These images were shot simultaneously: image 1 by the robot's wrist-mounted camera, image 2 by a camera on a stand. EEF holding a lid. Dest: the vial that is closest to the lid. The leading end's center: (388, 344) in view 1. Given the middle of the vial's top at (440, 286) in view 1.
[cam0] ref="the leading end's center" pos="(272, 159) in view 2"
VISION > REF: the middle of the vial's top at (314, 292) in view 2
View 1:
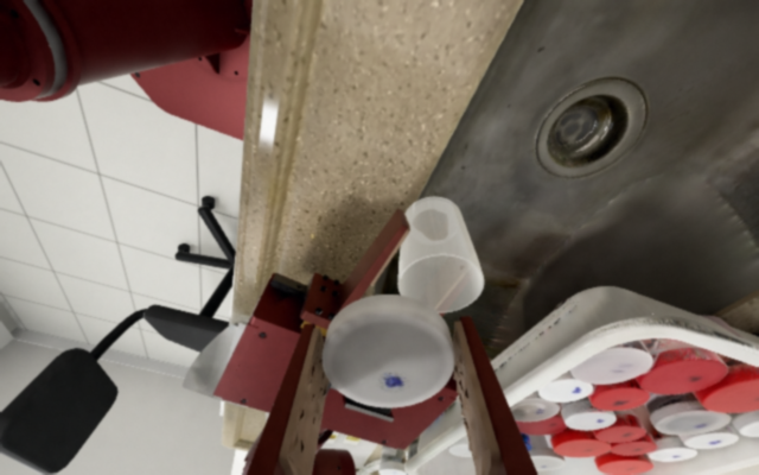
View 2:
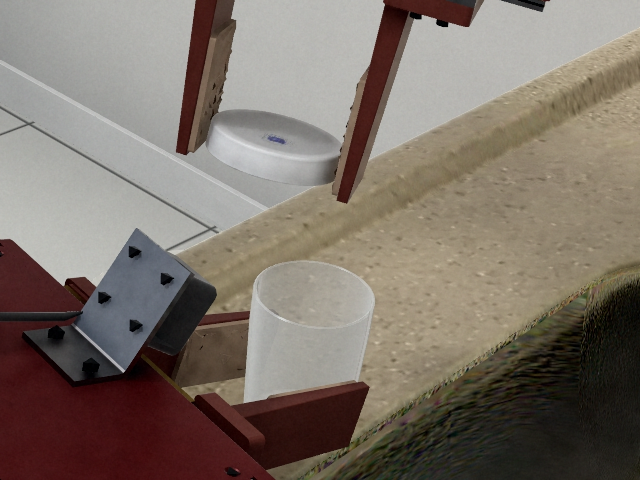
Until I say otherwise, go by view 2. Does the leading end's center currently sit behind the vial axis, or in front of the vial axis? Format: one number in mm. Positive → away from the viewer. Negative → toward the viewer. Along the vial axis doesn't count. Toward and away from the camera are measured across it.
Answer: 16

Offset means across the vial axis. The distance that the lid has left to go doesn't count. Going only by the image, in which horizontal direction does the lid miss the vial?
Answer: Leftward

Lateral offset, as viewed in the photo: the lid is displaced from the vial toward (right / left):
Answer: Left

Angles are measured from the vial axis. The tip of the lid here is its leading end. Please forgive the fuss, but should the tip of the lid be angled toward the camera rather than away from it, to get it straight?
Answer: No

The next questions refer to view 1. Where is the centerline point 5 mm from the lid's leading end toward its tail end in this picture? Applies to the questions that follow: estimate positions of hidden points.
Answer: (388, 355)

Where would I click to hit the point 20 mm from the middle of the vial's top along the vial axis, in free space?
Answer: (444, 322)

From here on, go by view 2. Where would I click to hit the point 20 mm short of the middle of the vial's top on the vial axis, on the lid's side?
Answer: (321, 240)

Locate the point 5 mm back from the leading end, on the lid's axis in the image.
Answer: (275, 144)

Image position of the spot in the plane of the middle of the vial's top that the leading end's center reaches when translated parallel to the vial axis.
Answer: (260, 258)

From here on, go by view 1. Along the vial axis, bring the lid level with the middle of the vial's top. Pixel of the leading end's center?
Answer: (392, 269)

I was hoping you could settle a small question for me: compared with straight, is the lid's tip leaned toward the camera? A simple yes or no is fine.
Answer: No

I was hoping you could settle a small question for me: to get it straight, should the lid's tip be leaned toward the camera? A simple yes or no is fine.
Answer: Yes
